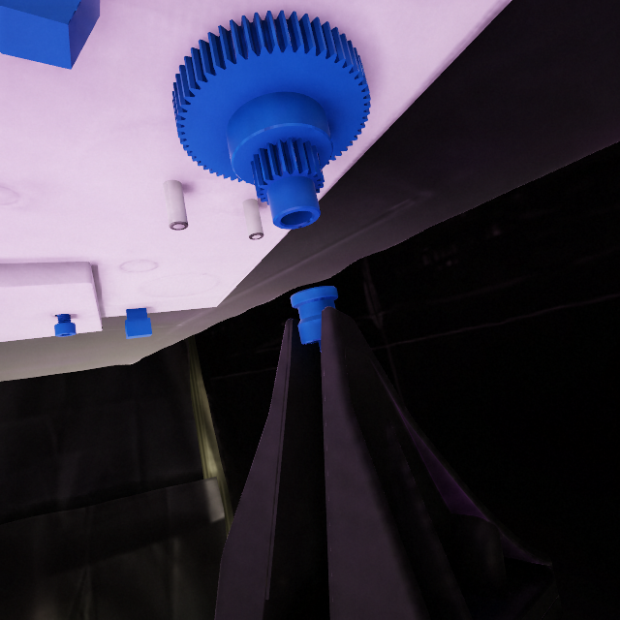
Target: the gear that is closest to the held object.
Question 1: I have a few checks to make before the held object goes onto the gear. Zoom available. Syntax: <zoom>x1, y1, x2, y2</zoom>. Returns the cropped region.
<zoom>190, 150, 400, 360</zoom>
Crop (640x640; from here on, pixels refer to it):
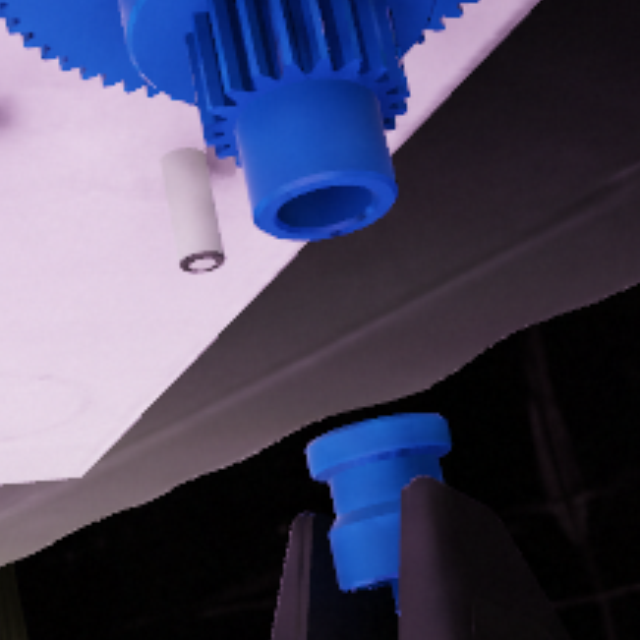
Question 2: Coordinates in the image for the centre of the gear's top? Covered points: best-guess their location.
(326, 210)
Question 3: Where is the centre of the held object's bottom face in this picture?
(375, 432)
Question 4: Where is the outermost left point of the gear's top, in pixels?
(253, 226)
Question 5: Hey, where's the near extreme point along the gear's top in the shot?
(319, 178)
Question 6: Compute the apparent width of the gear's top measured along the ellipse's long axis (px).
149 px
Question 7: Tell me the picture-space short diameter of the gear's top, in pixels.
62 px
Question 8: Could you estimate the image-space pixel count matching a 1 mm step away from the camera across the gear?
4.0
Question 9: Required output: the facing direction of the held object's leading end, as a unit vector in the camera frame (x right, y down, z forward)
[-0.21, -0.97, 0.14]
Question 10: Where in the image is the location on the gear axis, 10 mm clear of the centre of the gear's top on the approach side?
(345, 302)
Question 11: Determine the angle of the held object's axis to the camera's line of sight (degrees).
79 deg
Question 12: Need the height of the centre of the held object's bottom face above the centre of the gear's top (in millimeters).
23.4 mm
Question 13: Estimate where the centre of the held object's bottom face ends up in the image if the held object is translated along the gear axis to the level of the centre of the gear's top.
(330, 217)
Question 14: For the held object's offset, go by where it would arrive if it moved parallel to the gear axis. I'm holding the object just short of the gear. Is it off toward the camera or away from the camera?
It's off away from the camera.
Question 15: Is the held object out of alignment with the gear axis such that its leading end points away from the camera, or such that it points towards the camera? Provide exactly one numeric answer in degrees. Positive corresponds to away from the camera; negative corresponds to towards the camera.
-1
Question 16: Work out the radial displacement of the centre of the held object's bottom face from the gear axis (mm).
1.7 mm
